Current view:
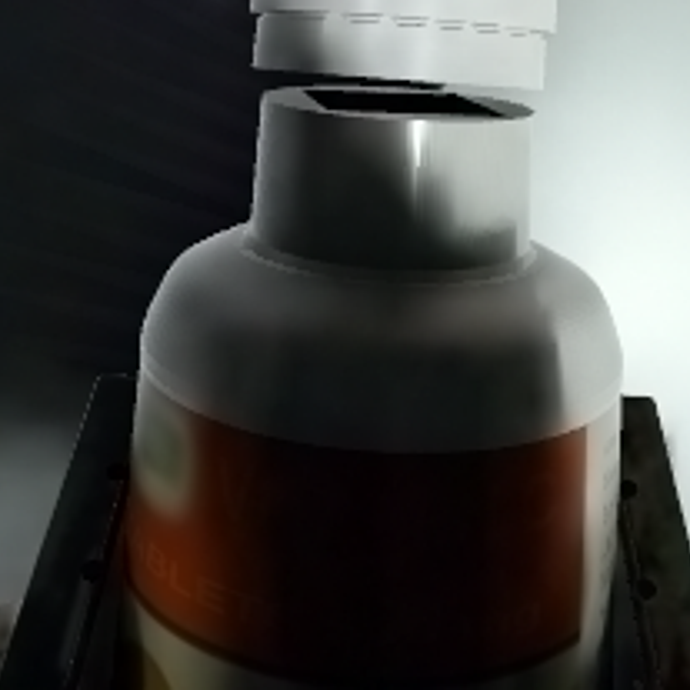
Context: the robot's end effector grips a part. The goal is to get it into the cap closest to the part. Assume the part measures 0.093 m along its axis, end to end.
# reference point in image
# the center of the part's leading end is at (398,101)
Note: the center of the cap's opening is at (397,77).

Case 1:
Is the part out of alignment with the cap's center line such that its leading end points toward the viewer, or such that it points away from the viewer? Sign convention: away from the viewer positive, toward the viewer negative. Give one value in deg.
-5
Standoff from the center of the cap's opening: 2.7 mm
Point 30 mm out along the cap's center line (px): (378,336)
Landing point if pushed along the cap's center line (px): (400,78)
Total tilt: 5°
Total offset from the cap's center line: 8.3 mm
